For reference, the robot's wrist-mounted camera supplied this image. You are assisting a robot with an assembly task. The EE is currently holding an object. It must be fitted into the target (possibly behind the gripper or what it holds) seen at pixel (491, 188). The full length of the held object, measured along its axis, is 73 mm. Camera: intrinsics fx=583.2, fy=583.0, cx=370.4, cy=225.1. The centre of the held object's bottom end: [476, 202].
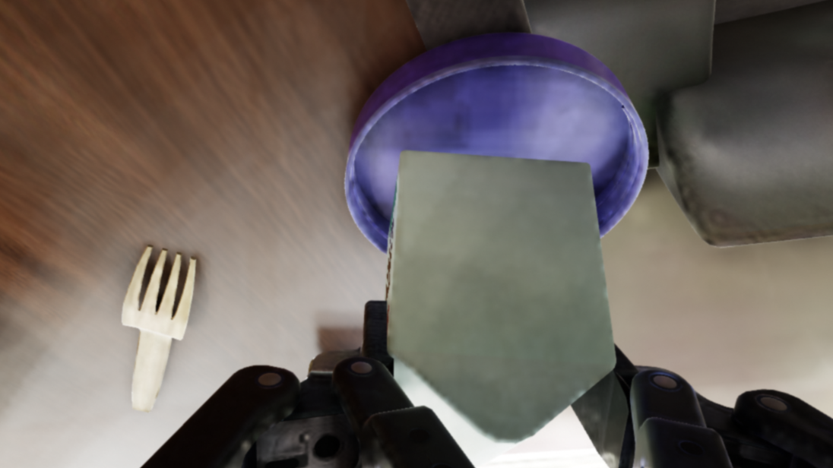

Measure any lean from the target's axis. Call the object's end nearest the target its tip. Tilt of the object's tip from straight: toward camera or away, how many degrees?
Toward, 14°
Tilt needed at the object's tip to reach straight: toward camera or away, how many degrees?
Away, 14°
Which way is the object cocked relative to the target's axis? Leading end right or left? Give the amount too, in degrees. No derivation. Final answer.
Right, 5°
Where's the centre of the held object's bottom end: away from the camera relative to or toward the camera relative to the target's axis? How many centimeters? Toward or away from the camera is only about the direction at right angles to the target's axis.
Toward, 0.39 cm
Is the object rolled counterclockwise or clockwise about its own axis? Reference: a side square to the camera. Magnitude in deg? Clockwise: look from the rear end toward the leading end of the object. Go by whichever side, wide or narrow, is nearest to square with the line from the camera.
Clockwise, 12°
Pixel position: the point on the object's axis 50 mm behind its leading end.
[481, 366]
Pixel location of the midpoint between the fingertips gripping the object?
[471, 331]
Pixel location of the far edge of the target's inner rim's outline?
[502, 276]
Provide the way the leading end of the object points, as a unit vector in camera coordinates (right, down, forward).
[0.06, -0.88, 0.48]
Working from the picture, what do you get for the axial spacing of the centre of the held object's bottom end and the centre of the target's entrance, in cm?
0.91 cm
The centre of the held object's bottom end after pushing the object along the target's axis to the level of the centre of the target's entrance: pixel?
[474, 182]
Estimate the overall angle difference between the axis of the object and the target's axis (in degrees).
15°
